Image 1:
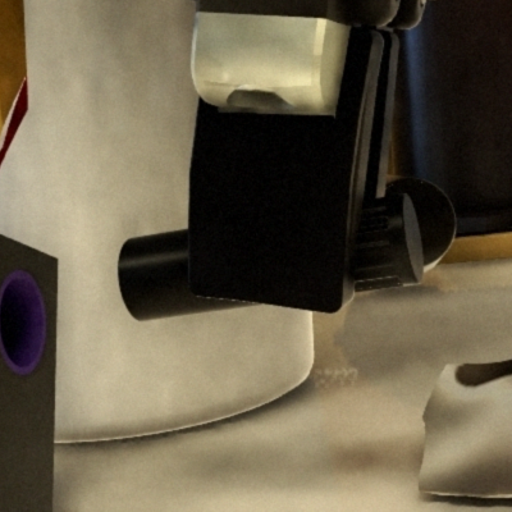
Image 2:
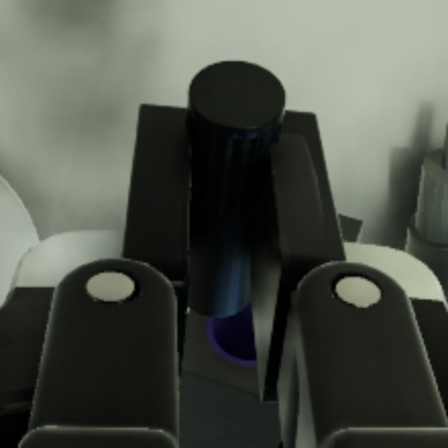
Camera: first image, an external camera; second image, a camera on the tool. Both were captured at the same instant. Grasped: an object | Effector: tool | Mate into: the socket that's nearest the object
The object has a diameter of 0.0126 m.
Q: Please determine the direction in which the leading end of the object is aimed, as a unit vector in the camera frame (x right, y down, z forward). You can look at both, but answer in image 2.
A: [-0.11, 0.73, 0.68]
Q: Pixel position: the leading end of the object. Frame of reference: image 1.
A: (136, 279)
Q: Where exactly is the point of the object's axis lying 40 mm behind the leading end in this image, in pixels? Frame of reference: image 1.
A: (399, 240)
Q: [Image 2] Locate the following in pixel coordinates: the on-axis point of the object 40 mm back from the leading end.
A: (236, 103)
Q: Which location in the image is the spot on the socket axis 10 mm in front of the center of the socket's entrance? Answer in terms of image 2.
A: (253, 289)
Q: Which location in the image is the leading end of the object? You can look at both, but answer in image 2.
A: (215, 284)
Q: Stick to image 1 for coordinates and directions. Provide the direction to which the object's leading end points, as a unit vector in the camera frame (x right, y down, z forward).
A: [-0.94, 0.16, 0.30]
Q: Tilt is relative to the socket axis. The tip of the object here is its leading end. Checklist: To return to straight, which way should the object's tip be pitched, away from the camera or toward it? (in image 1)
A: The tip should be pitched 4° toward the camera.
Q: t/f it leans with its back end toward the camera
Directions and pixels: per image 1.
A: true
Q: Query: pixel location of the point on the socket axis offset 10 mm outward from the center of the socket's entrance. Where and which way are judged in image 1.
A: (84, 317)
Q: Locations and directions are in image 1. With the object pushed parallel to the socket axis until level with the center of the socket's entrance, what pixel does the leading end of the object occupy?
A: (37, 288)
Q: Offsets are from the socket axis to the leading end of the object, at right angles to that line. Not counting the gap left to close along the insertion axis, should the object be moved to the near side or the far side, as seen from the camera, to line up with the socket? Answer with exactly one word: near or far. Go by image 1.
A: near
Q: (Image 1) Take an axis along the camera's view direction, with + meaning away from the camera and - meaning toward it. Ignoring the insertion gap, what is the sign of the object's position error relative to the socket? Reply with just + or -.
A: +
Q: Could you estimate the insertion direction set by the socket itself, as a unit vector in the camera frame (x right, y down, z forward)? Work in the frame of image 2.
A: [-0.05, 0.78, 0.63]
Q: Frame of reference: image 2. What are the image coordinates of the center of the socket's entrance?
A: (251, 327)
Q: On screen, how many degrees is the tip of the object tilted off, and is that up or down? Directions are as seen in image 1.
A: 3°, down
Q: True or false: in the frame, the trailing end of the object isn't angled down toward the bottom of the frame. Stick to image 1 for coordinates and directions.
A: True
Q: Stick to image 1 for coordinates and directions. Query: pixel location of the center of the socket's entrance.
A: (22, 321)
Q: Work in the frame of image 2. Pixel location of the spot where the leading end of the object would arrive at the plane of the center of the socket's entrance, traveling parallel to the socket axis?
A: (214, 346)
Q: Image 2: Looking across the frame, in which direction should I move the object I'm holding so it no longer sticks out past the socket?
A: To the right.
